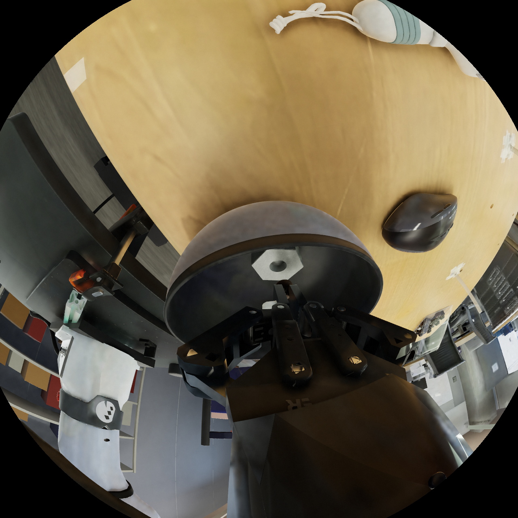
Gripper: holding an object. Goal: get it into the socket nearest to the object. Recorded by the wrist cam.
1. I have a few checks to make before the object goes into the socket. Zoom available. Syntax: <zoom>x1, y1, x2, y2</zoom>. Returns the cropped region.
<zoom>240, 220, 340, 320</zoom>
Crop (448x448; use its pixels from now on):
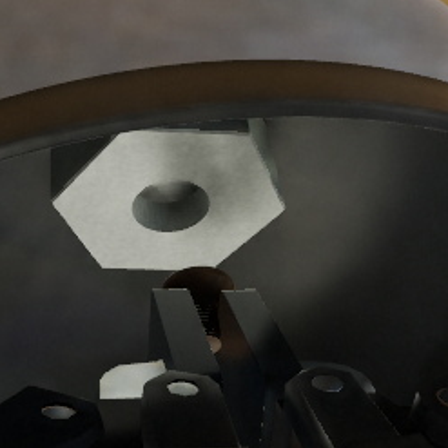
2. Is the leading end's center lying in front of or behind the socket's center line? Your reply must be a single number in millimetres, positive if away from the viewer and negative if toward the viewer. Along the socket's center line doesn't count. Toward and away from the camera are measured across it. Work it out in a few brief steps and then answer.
Leading end at [196, 290], socket at [170, 206]
Gap along the axis ≈ 15.4 mm
Pushed straight in, it lands at [189, 231]
Its miss has a component of 26.4 px away from the viewer
Scale that way ≈ 3.13 px/mm
Offset = 26.4 / 3.13 = 8.4 mm
Answer: 8.4
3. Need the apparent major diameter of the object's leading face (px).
76
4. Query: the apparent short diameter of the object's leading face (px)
48
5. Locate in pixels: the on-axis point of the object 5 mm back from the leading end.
[199, 309]
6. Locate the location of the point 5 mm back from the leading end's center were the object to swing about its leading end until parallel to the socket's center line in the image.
[199, 310]
